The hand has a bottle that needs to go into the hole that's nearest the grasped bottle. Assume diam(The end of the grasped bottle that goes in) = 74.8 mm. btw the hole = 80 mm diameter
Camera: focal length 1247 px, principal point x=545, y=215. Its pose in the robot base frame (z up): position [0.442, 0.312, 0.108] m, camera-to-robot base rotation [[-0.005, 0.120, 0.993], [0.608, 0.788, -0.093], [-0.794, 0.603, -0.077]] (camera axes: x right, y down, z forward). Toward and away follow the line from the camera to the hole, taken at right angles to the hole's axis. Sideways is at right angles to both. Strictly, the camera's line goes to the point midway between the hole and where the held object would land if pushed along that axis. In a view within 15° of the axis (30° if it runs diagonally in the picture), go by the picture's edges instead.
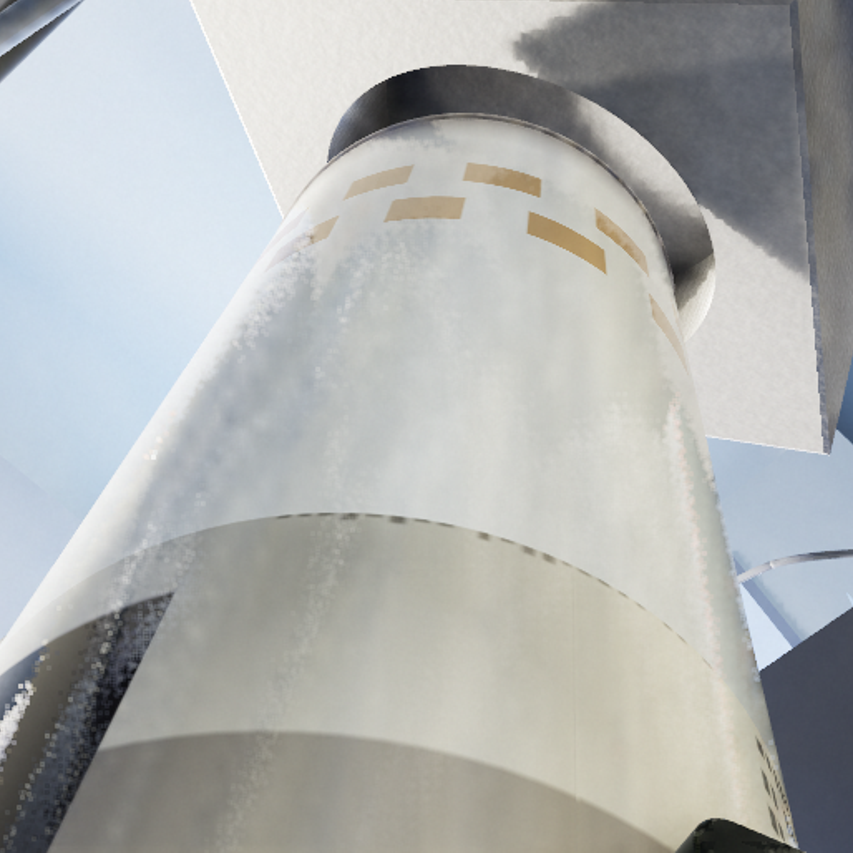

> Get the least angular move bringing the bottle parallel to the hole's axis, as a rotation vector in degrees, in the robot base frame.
[8, 29, -9]

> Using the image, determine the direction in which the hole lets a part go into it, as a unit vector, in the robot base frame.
[0.60, -0.37, -0.71]

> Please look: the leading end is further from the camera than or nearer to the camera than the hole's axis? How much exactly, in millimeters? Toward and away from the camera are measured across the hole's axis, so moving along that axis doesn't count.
0.1 mm nearer

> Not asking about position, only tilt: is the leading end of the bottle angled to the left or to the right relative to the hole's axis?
left

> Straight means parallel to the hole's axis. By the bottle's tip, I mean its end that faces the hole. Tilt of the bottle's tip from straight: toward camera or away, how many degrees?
Away, 30°

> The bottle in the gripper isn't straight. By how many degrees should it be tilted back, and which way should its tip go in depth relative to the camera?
30°, tip toward the camera

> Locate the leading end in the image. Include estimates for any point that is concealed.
x=469, y=312

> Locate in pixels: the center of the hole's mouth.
x=513, y=235

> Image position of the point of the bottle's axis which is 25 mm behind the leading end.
x=458, y=371

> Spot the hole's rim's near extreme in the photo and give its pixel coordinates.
x=586, y=98

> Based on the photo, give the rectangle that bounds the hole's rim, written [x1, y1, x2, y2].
[327, 64, 714, 376]

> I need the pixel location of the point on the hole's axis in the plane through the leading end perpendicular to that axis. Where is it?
x=472, y=314

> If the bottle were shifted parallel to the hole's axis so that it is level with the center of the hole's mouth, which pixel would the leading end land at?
x=511, y=233
